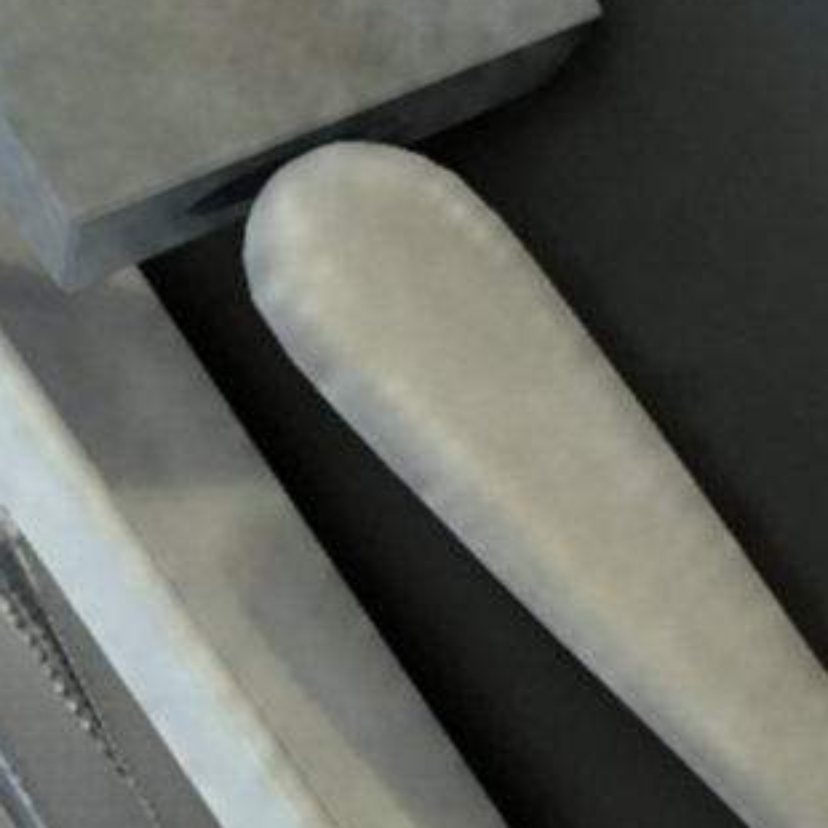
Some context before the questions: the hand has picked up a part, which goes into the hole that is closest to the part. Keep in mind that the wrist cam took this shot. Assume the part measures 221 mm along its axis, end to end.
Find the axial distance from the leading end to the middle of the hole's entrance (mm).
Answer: 2.3 mm
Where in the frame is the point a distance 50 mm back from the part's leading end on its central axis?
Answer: (724, 667)
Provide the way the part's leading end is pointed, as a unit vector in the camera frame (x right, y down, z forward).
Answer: [-0.64, -0.76, 0.02]
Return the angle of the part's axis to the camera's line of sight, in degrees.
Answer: 71°
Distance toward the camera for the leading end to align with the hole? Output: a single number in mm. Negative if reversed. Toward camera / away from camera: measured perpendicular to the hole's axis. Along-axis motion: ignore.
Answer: -8.8
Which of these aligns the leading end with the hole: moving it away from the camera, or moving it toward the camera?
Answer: away
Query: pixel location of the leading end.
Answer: (298, 159)
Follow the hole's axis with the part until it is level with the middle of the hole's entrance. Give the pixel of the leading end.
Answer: (282, 134)
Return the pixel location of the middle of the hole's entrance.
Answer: (304, 162)
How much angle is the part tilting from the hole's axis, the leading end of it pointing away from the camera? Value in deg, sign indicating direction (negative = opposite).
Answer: 2
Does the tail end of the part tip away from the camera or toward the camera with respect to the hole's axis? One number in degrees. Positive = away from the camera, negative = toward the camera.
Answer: -2
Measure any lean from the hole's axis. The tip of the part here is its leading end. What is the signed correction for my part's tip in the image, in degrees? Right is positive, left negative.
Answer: 6°
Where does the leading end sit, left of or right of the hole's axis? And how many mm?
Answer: left, 0.3 mm
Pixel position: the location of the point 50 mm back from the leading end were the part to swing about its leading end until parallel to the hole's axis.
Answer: (667, 705)
